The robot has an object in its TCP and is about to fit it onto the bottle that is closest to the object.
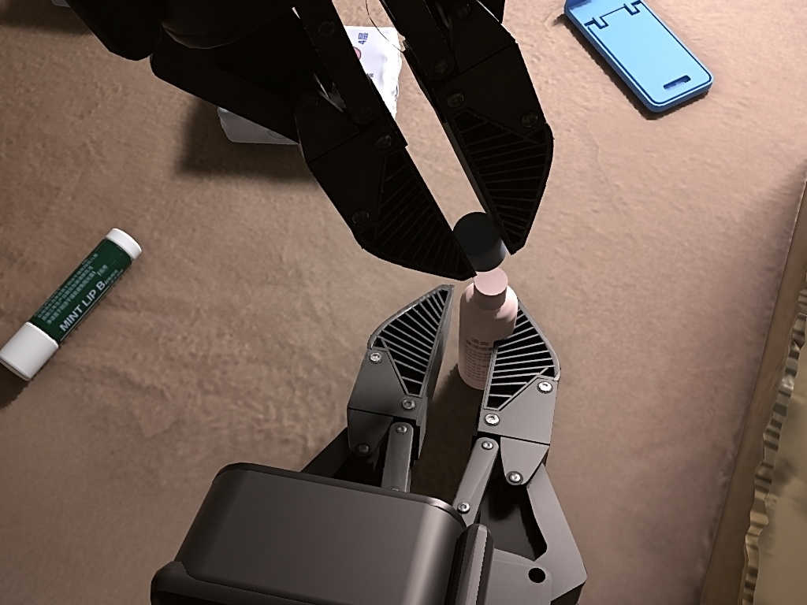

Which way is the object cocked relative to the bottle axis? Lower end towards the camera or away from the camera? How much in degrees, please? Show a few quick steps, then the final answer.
Lower end at (484, 252)
10 mm back along its center line: (478, 239)
If it were straight, that would be at (485, 235)
The difference has a component of 3.5 px towards the camera
At about 2.65 px/mm, that's 3.5 / 2.65 = 1.3 mm
Its back end leans asin(1.3 / 10) = 7° that way, so its lower end points away from the camera
Answer: away, 7 degrees
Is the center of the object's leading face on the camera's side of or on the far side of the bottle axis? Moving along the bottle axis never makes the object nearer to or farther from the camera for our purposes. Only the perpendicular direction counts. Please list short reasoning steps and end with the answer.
Lower end at (484, 252), bottle at (490, 280)
Gap along the axis ≈ 14.1 mm
Pushed straight on, it lands at (482, 273)
Its miss has a component of 6.1 px away from the camera
Scale that way ≈ 2.53 px/mm
Offset = 6.1 / 2.53 = 2.4 mm
Answer: far side
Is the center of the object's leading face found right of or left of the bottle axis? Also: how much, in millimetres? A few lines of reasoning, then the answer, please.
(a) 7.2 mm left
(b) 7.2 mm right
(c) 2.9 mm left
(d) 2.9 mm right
Lower end at (484, 252), bottle at (490, 280)
Gap along the axis ≈ 14.1 mm
Pushed straight on, it lands at (482, 273)
Its miss has a component of 8.6 px left
Scale that way ≈ 2.94 px/mm
Offset = 8.6 / 2.94 = 2.9 mm
Answer: c
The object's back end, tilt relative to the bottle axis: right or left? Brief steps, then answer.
Lower end at (484, 252)
10 mm back along its center line: (478, 239)
If it were straight, that would be at (485, 235)
The difference has a component of 6.9 px left
At about 3.15 px/mm, that's 6.9 / 3.15 = 2.2 mm
Its back end leans asin(2.2 / 10) = 13° that way, so its lower end points right
Answer: left
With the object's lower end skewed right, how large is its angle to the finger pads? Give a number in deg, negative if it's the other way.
-1
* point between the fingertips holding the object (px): (478, 240)
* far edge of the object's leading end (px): (485, 231)
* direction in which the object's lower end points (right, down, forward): [0.27, 0.36, 0.89]
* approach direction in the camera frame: [0.04, 0.48, 0.88]
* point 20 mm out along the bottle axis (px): (493, 249)
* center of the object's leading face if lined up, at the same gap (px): (492, 258)
